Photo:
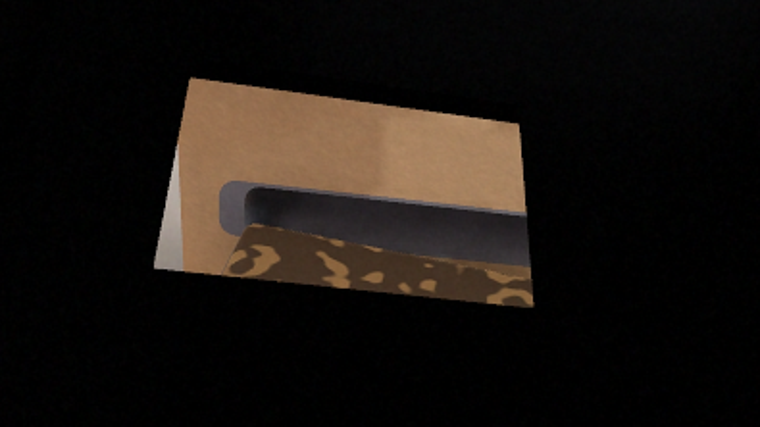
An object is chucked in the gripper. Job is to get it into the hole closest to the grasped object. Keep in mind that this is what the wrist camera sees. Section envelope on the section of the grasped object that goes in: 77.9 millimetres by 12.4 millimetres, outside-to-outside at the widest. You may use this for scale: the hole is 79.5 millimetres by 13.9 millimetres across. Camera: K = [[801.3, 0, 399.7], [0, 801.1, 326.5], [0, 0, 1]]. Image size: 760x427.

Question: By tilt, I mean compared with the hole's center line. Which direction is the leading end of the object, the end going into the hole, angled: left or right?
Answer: right

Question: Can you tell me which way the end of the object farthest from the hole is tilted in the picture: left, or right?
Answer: Left

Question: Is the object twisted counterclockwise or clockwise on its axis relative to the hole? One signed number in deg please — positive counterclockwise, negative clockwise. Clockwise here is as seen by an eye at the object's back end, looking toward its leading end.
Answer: -0.3

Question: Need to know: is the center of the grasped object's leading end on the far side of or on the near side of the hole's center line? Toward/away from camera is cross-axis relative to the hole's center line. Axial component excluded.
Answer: Far side

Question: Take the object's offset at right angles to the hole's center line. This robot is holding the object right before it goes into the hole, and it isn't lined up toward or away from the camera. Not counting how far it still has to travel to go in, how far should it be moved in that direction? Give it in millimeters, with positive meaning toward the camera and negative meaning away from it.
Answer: +2.0 mm

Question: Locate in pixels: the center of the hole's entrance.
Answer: (406, 227)

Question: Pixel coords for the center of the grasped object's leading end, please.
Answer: (407, 268)

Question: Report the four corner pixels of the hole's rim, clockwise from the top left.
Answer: (244, 185), (570, 221), (555, 266), (243, 233)

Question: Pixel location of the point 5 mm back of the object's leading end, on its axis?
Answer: (404, 281)

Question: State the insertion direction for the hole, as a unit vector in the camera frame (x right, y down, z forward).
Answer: [-0.02, -0.65, 0.76]

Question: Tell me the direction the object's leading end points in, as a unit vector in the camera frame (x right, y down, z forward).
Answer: [0.15, -0.65, 0.75]

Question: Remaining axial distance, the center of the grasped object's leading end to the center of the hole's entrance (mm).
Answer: 14.6 mm

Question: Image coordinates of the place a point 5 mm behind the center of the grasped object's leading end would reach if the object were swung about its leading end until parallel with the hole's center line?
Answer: (408, 281)

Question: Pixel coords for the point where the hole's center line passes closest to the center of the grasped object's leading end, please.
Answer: (408, 262)

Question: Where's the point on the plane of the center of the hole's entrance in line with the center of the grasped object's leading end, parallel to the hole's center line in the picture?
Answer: (406, 233)
